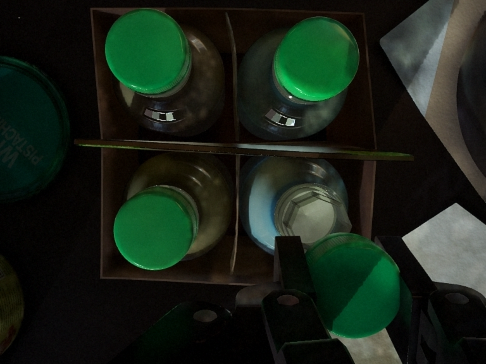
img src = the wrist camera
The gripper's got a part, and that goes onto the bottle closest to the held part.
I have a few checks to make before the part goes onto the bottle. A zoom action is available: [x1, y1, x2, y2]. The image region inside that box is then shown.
[236, 110, 486, 360]
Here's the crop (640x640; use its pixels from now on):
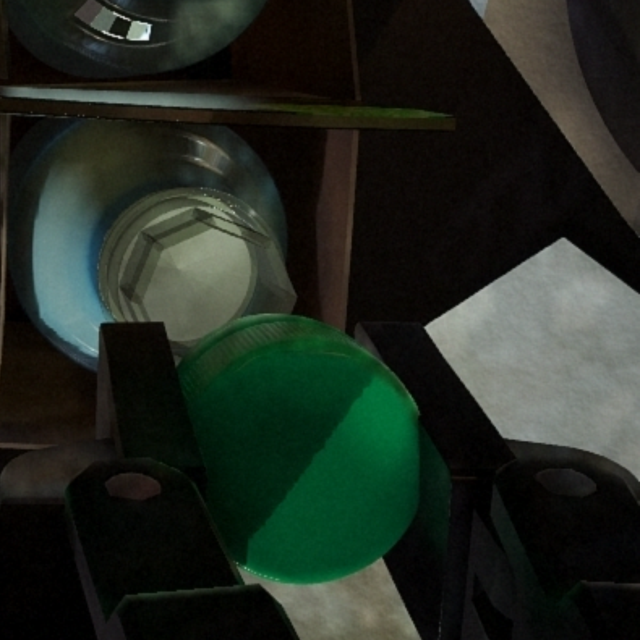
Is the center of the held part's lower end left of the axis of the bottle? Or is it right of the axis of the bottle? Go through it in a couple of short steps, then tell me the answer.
Leading end at (270, 424), bottle at (213, 299)
Gap along the axis ≈ 19.7 mm
Pushed straight on, it lands at (238, 388)
Its miss has a component of 25.4 px right
Scale that way ≈ 7.96 px/mm
Offset = 25.4 / 7.96 = 3.2 mm
Final answer: right
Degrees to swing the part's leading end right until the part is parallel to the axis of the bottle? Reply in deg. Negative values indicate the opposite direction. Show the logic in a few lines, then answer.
Leading end at (270, 424)
10 mm back along its center line: (289, 444)
If it were straight, that would be at (290, 445)
The difference has a component of 1.1 px left
At about 9.48 px/mm, that's 1.1 / 9.48 = 0.1 mm
Its tail end leans asin(0.1 / 10) = 1° that way, so its leading end points right
Final answer: -1
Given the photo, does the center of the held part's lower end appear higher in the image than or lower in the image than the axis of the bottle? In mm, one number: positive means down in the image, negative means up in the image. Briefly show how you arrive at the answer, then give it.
Leading end at (270, 424), bottle at (213, 299)
Gap along the axis ≈ 19.7 mm
Pushed straight on, it lands at (238, 388)
Its miss has a component of 88.7 px down in the image
Scale that way ≈ 7.9 px/mm
Offset = 88.7 / 7.9 = 11.2 mm
Final answer: 11.2
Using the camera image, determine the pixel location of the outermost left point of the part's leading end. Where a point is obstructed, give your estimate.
(158, 424)
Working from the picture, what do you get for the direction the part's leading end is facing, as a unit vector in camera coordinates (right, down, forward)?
[-0.02, -0.05, 1.00]
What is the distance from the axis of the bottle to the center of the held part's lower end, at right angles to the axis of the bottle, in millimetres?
11.7 mm
